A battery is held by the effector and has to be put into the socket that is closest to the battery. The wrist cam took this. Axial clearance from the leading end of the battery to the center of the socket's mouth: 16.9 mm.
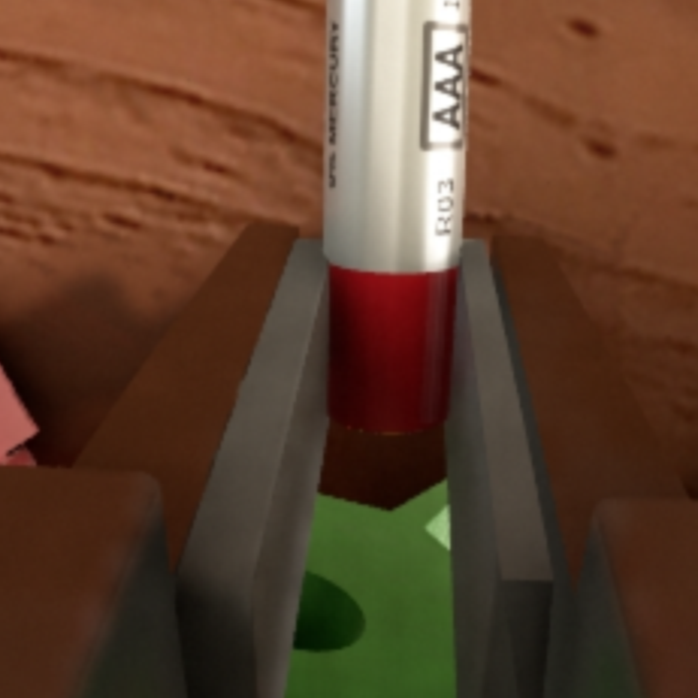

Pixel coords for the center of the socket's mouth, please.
(291, 604)
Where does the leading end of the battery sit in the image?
(386, 423)
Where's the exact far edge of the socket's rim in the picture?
(303, 569)
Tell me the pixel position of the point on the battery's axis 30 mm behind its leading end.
(397, 34)
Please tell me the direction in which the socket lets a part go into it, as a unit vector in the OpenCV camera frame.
[-0.29, 0.90, 0.33]
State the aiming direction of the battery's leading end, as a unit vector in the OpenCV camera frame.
[-0.02, 0.92, 0.40]
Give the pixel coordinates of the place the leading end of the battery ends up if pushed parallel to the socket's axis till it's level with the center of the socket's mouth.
(326, 599)
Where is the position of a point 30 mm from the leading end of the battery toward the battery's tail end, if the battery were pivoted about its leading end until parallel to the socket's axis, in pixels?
(508, 56)
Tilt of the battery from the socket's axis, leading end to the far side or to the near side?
Far side
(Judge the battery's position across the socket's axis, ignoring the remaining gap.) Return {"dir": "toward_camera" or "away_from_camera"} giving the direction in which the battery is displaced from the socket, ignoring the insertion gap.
{"dir": "away_from_camera"}
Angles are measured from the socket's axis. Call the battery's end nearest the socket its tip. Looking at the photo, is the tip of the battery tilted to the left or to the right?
To the right.
